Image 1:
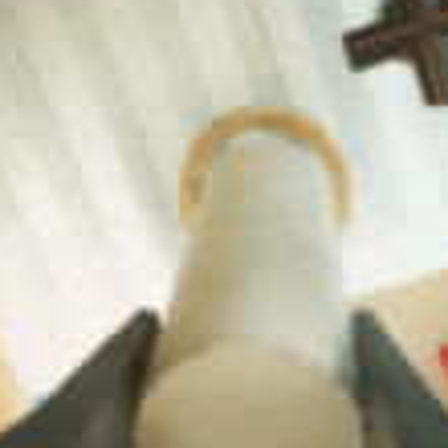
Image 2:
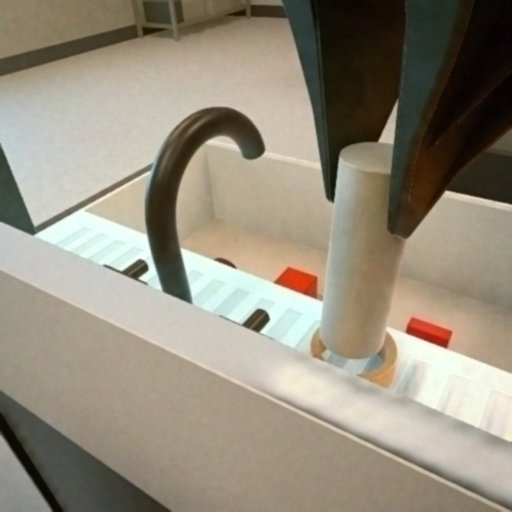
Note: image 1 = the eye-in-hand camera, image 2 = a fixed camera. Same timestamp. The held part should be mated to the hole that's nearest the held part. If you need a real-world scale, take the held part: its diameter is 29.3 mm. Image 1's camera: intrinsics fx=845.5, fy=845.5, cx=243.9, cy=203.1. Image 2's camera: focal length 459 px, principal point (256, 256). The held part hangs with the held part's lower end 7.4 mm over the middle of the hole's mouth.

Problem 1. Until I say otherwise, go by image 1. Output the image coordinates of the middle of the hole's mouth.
(265, 200)
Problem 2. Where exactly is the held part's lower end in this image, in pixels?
(266, 201)
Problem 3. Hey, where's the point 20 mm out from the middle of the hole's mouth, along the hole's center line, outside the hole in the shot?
(263, 226)
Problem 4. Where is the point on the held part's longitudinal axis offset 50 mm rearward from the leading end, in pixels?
(259, 305)
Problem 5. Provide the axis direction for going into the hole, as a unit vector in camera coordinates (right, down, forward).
[0.04, -0.28, 0.96]
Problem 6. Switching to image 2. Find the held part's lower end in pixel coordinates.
(351, 336)
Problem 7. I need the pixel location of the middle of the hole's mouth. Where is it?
(353, 346)
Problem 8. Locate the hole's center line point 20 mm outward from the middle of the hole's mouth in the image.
(356, 315)
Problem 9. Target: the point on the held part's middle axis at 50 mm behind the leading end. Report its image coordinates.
(366, 246)
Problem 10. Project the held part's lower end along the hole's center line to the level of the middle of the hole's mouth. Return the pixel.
(350, 347)
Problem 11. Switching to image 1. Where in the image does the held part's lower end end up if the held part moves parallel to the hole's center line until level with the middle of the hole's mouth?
(266, 192)
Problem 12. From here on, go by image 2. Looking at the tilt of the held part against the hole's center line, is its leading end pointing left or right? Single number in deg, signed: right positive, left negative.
-3
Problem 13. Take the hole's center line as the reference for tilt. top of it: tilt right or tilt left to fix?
left
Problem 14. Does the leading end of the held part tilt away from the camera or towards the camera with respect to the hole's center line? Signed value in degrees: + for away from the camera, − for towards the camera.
-3
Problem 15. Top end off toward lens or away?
away
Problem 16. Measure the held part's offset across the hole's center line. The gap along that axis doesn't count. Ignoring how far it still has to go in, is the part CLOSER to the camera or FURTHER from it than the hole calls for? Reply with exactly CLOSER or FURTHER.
CLOSER
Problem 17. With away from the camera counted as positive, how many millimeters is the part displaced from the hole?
-1.1 mm
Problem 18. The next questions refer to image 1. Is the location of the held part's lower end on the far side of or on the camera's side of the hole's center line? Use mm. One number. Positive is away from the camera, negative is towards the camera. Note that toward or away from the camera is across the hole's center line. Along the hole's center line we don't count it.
-1.8
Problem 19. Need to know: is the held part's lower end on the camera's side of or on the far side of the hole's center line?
Camera's side
